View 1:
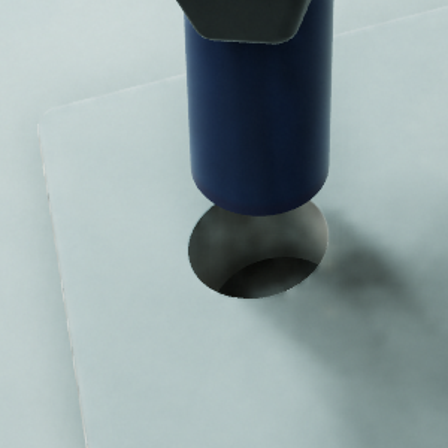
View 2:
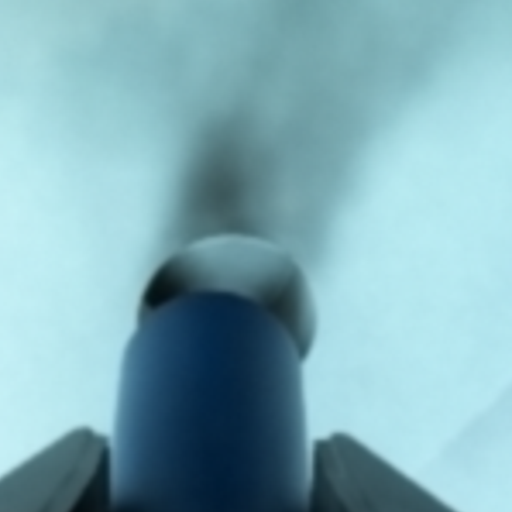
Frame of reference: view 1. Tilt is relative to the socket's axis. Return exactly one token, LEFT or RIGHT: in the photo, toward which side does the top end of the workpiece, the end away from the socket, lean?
RIGHT

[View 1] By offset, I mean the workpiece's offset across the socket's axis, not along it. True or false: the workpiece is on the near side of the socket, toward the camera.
False

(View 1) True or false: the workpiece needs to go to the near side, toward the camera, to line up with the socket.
True

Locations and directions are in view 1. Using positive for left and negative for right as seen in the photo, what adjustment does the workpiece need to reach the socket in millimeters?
+2.5 mm

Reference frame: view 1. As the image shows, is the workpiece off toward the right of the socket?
Yes

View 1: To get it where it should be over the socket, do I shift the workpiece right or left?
left
